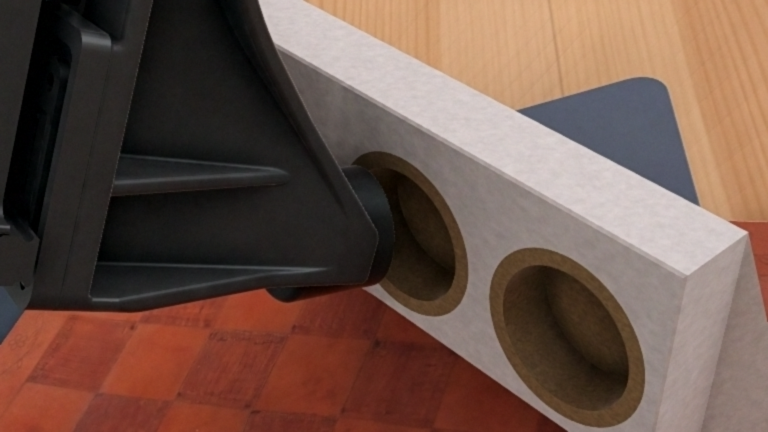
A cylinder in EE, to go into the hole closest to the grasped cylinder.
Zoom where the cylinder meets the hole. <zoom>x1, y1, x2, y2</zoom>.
<zoom>260, 90, 560, 390</zoom>
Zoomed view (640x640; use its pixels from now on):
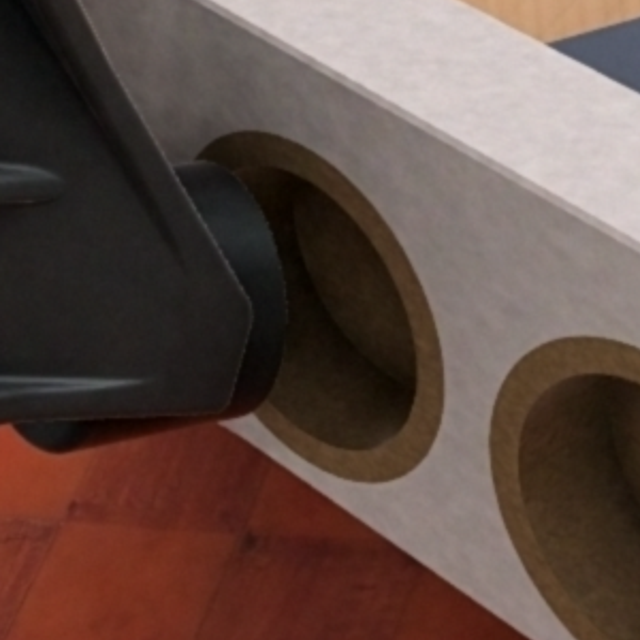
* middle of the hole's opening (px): (304, 309)
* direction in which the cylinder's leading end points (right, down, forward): [0.85, -0.14, 0.51]
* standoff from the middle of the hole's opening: 6.1 mm
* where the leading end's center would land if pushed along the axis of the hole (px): (259, 267)
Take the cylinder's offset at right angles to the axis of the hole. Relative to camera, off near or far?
Far
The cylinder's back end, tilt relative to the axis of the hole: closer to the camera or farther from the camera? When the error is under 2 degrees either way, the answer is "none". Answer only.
none
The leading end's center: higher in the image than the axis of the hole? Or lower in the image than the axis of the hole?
higher
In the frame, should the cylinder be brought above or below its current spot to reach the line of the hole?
Below
